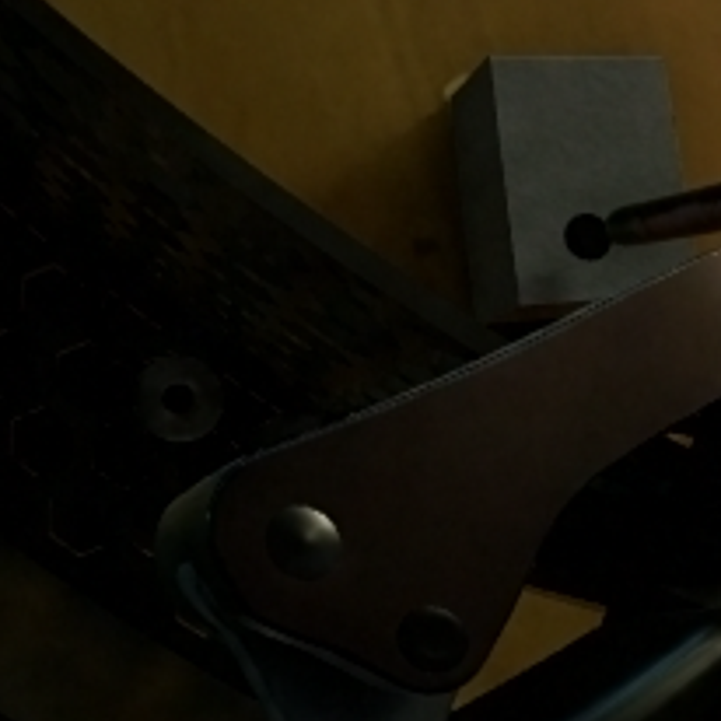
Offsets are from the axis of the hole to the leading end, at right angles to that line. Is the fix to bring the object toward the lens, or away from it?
Toward the lens, 4 mm.

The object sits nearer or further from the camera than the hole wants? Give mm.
Further, 4 mm.

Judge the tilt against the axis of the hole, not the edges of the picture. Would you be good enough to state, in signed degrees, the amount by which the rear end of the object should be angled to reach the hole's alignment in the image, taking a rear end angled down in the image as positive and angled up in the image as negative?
-7°

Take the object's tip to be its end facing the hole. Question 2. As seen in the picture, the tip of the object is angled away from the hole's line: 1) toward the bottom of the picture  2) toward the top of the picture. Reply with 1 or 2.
2

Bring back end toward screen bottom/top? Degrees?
Toward screen top, 7°

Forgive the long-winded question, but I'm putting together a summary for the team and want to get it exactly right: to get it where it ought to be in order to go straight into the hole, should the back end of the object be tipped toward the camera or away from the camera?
Away

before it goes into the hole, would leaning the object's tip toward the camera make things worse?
no
